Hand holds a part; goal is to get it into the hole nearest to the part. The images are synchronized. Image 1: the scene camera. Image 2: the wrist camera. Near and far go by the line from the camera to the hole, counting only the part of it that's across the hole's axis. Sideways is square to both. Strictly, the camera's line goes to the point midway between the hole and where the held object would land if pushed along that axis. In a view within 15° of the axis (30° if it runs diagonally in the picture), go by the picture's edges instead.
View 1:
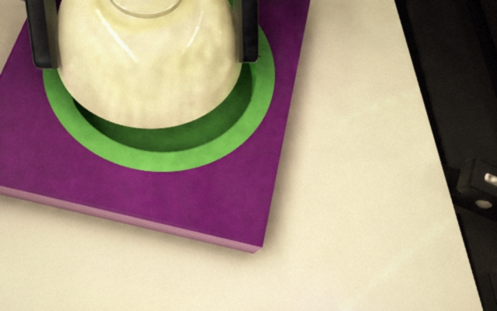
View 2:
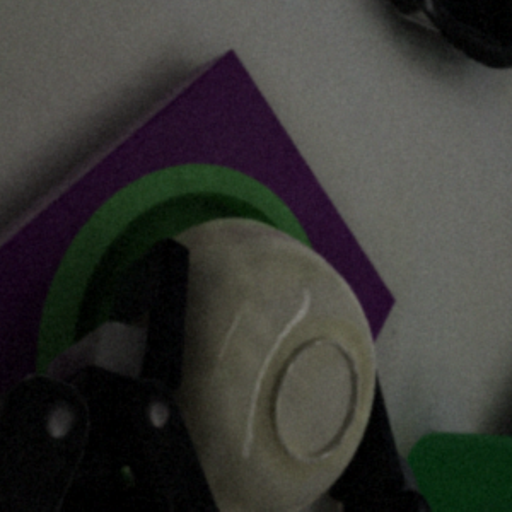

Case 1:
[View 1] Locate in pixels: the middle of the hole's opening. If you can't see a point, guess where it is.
[163, 64]
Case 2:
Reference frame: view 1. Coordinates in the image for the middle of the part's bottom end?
[151, 49]
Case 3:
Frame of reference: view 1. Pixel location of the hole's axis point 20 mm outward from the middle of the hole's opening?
[162, 39]
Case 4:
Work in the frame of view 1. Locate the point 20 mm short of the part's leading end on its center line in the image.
[148, 19]
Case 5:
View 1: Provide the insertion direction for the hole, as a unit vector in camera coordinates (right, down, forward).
[-0.15, 0.32, 0.93]
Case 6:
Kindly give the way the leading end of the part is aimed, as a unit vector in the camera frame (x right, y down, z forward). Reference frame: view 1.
[-0.13, 0.42, 0.90]
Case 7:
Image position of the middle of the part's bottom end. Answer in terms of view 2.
[230, 354]
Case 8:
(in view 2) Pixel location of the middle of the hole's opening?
[212, 332]
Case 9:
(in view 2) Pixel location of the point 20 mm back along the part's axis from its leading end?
[273, 375]
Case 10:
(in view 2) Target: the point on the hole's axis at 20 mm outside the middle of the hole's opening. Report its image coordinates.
[255, 342]
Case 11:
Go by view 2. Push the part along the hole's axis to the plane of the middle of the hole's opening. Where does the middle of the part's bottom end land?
[219, 351]
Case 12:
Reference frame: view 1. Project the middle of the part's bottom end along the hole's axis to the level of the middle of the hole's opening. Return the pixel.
[152, 56]
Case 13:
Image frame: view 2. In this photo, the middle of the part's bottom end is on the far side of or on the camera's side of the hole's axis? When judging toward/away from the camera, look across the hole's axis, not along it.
Far side
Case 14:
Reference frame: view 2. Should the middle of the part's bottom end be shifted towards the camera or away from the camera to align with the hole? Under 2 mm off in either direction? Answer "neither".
Towards
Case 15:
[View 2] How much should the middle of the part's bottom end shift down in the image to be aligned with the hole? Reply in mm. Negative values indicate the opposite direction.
-5
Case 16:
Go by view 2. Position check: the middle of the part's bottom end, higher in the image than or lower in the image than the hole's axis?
Lower
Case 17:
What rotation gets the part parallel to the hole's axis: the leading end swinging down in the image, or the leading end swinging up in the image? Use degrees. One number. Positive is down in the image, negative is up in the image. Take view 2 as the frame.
+5.9
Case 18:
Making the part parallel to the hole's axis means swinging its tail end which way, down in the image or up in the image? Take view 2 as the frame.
Up
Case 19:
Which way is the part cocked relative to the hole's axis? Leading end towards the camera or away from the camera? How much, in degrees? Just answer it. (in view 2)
0.6° away
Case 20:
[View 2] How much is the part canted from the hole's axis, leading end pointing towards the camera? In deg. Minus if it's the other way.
-0.6
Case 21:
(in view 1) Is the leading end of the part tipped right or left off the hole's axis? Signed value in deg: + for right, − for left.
+0.4
